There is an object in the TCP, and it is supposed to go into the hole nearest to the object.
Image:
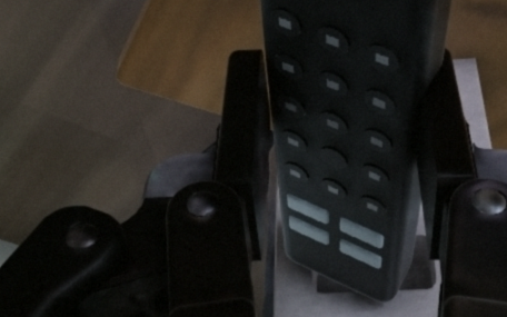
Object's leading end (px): [348, 262]
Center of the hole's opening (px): [372, 263]
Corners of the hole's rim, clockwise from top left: [311, 239], [431, 234], [437, 288], [312, 293]
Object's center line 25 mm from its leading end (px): [349, 213]
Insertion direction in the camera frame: [0.11, 0.62, 0.77]
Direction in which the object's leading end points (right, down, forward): [0.04, 0.62, 0.78]
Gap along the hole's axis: 1.4 mm
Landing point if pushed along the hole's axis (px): [348, 264]
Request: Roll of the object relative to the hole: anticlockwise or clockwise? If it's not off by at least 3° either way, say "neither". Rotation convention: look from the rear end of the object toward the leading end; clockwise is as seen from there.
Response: Clockwise
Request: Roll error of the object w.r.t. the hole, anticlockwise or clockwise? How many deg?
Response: 28° clockwise
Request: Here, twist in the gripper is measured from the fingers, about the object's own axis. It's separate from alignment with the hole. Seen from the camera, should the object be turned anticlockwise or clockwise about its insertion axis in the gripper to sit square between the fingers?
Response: Anticlockwise
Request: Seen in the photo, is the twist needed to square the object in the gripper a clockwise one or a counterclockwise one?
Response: It's a counterclockwise twist.
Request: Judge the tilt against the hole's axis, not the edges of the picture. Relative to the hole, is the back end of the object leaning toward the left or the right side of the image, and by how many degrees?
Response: Toward the right side, 4 degrees
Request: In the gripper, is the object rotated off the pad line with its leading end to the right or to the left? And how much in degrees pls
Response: 1° left
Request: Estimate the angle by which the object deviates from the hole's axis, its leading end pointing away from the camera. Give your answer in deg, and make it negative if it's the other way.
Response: 0
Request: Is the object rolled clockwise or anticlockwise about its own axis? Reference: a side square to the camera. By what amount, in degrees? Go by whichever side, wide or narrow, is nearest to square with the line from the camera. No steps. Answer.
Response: 24° clockwise
